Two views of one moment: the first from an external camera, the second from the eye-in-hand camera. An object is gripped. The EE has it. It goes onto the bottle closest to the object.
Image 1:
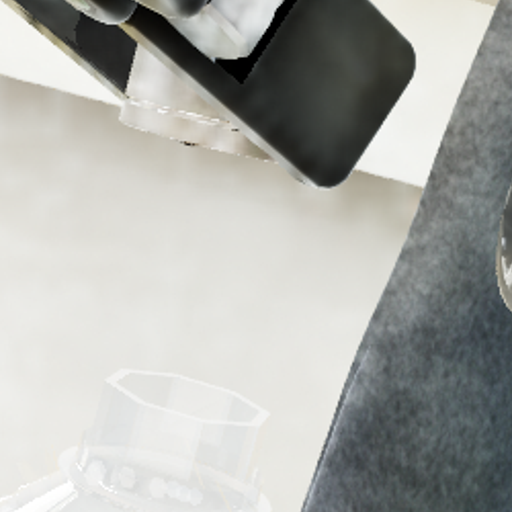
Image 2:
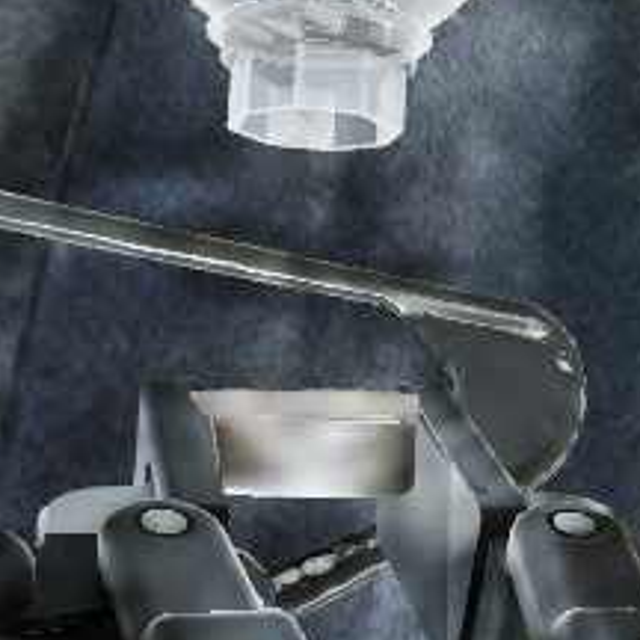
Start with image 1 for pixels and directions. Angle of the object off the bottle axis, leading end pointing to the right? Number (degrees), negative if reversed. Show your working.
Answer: Leading end at [227, 146]
10 mm back along its center line: [244, 70]
If it were straight, that would be at [247, 71]
The difference has a component of 3.1 px to the left
At about 7.83 px/mm, that's 3.1 / 7.83 = 0.4 mm
Its tail end leans asin(0.4 / 10) = 2° that way, so its leading end points to the right
Final answer: 2
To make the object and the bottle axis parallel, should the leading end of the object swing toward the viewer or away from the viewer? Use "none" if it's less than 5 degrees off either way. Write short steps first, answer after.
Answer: If it were straight, the object would be seen about 84° from end-on
It's seen about 87° from end-on
Its tail end leans 87 - 84 = 3° away from the viewer, so its leading end points toward the viewer
Final answer: none
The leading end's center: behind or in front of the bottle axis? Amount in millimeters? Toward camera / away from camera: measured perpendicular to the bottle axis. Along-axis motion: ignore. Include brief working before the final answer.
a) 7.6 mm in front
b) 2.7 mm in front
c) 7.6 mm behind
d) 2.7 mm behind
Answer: Image 1: leading end at [227, 146], bottle at [189, 397]
Image 2: leading end at [301, 395], bottle at [314, 129]
Let g be the gap along the axis, d the offset away from image 1's camera, and s the offset to the right in image 1
s ≈ -3.6 mm
In image 1 it looks 32.7 mm out along the axis: 0.97 g + 0.24 d = 32.7
In image 2 it looks 0.7 mm across the axis (right is positive): 0.7 d - 0.72 s = 0.7
Solving: g = 34.4 mm, d = -2.7 mm
Final answer: b
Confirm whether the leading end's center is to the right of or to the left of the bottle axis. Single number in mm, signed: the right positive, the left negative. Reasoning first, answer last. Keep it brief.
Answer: Leading end at [227, 146], bottle at [189, 397]
Gap along the axis ≈ 34.3 mm
Pushed straight on, it lands at [161, 395]
Its miss has a component of 26.9 px to the left
Scale that way ≈ 7.52 px/mm
Offset = 26.9 / 7.52 = 3.6 mm
Final answer: -3.6
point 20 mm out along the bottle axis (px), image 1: [226, 255]
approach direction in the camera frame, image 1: [-0.27, 0.95, 0.18]
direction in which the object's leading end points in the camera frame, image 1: [-0.23, 0.96, 0.14]
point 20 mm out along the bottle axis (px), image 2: [304, 283]
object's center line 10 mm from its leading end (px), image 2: [300, 477]
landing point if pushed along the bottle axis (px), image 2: [320, 120]
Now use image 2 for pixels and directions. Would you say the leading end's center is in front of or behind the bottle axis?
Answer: in front
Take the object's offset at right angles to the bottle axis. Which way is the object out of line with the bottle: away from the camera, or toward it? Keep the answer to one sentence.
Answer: It is out of line toward the camera.
